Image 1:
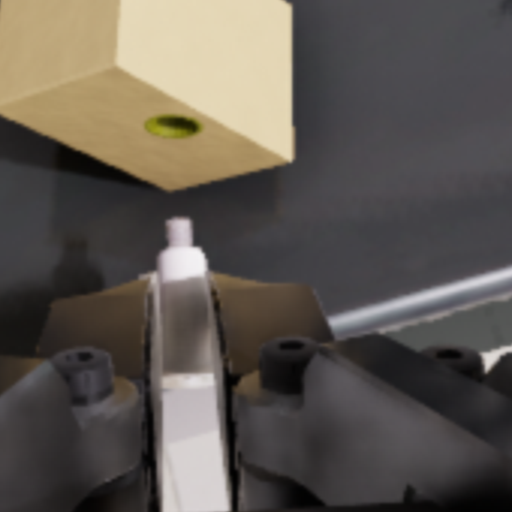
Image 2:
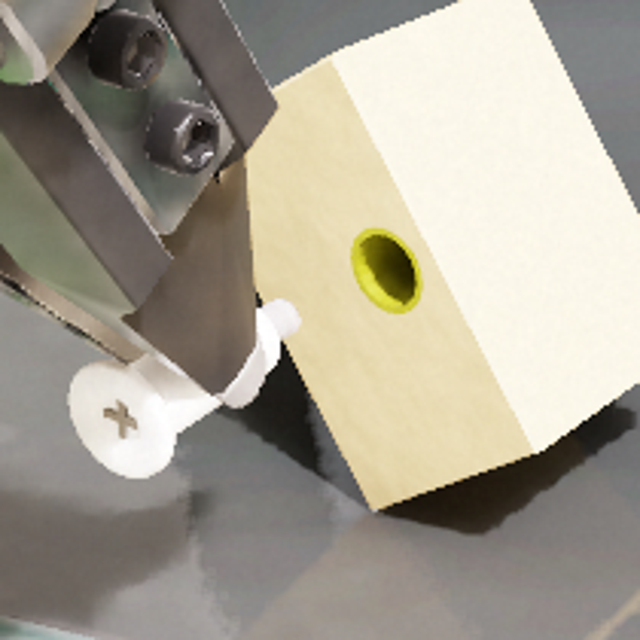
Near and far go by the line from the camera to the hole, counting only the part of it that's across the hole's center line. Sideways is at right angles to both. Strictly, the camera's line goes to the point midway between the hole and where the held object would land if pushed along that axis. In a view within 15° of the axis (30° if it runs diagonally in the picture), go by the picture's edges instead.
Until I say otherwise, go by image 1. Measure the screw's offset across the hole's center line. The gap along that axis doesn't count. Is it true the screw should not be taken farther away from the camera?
No
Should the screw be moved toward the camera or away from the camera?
away from the camera
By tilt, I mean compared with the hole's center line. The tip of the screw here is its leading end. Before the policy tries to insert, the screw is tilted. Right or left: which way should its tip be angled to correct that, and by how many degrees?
Right, 5 degrees
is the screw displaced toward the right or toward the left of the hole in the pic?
toward the right
